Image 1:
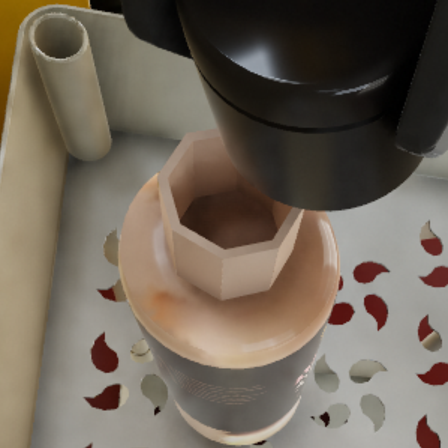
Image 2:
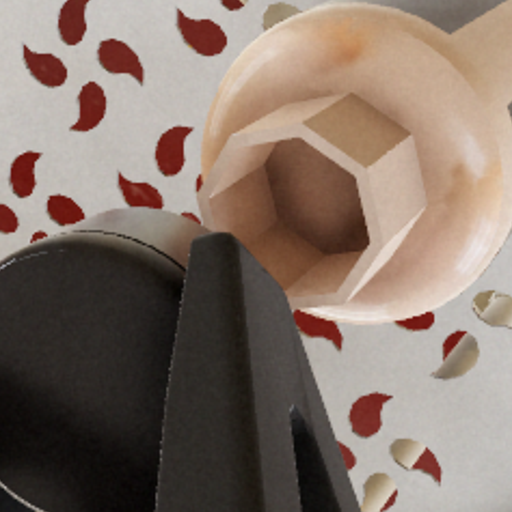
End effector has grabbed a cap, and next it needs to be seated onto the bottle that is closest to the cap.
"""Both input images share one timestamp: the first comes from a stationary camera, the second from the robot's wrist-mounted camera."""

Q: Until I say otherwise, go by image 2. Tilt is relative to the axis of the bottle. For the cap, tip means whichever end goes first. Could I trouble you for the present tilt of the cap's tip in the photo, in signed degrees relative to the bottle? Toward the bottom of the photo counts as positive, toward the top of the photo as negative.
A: +8°
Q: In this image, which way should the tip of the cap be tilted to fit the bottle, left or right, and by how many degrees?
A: Right, 8 degrees
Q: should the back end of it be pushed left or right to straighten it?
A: left
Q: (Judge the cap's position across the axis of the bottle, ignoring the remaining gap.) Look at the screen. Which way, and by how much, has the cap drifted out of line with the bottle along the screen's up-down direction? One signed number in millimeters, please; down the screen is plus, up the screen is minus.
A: +7.5 mm
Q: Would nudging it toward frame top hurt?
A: No
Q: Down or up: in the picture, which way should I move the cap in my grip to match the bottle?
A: up
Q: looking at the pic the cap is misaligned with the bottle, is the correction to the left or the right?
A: to the right
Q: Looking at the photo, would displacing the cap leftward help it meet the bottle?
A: No
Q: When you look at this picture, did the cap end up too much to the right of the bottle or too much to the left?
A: left
